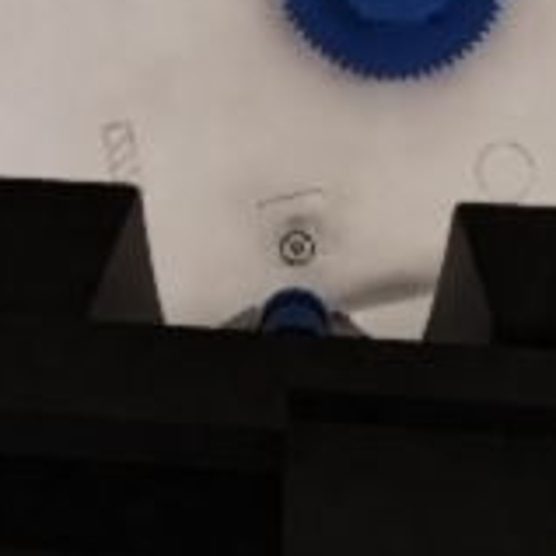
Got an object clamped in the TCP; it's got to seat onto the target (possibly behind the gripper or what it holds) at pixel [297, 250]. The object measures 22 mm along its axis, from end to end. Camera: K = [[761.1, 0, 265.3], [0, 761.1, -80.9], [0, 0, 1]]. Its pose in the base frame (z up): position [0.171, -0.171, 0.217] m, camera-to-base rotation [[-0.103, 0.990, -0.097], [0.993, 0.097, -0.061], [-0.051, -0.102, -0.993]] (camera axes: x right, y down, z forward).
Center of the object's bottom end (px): [294, 323]
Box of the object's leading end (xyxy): [258, 286, 331, 361]
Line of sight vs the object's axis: 24 deg
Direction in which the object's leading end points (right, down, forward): [0.05, 0.07, 1.00]

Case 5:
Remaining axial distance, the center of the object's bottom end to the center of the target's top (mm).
Hard to tell at this size: about 15 to 36 mm. A closer look would help.
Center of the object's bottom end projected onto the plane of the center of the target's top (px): [296, 266]
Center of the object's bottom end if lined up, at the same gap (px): [295, 303]

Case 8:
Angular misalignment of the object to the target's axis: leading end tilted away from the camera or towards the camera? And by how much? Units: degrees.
Can't tell exactly from this view: probably between 21 deg towards and 20 deg away. I'd look again from closer, or from another side.

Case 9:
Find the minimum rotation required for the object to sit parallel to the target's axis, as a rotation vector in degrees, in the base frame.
[0, -2, 0]

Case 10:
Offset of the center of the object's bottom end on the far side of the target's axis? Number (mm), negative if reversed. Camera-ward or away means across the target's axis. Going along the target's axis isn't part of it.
4

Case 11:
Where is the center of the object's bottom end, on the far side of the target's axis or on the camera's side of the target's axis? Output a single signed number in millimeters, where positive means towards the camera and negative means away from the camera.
-4

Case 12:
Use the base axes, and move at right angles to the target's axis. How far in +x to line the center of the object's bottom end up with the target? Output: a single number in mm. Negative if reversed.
-4

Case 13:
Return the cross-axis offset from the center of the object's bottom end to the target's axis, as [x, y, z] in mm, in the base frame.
[-4.0, -0.2, 0.0]

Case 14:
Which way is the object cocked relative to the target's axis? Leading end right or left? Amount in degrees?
Hard to tell from this view: somewhere between 8 deg left and 34 deg right. A closer look or another angle would help.
